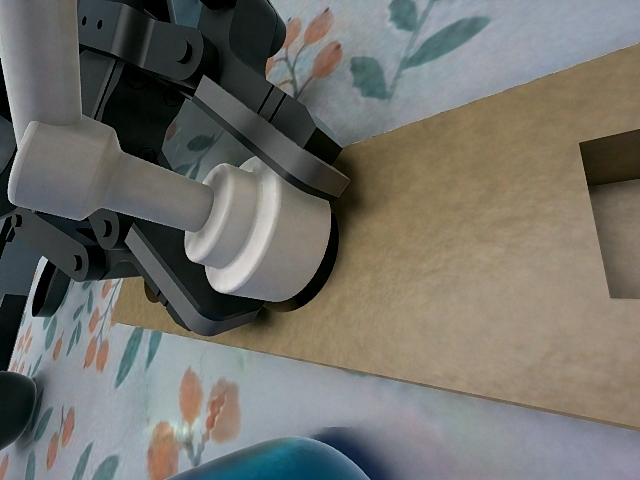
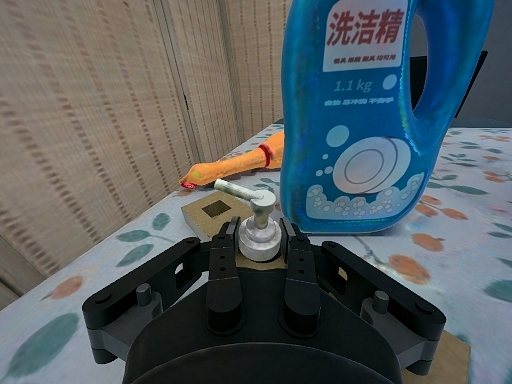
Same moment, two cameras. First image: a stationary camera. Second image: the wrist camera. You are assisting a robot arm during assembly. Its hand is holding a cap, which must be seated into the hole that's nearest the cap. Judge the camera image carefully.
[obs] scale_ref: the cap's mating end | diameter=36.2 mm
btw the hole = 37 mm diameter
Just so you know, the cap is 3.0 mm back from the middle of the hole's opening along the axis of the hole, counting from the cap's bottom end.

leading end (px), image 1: (287, 238)
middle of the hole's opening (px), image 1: (286, 248)
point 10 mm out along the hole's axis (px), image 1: (261, 239)
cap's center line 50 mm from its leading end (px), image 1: (54, 161)
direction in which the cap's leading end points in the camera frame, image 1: [0.72, 0.26, 0.65]
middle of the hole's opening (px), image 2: (263, 245)
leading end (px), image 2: (259, 242)
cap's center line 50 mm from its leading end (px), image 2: (262, 200)
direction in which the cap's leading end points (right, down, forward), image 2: [-0.04, 0.78, 0.63]
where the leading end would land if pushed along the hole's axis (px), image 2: (259, 245)
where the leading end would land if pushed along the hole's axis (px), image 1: (294, 240)
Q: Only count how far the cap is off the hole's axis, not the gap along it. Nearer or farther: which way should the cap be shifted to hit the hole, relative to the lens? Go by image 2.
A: Nearer
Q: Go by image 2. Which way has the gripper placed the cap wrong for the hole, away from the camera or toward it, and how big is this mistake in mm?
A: Away from the camera, 1 mm.
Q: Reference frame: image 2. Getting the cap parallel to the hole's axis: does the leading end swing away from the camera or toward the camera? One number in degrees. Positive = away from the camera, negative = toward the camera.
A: -8
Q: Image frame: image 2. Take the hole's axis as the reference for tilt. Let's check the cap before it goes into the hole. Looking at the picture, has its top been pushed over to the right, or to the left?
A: Right
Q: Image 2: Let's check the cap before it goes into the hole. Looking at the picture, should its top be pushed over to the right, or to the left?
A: Left
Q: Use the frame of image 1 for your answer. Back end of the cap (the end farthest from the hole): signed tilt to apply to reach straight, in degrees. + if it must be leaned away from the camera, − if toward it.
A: -9°
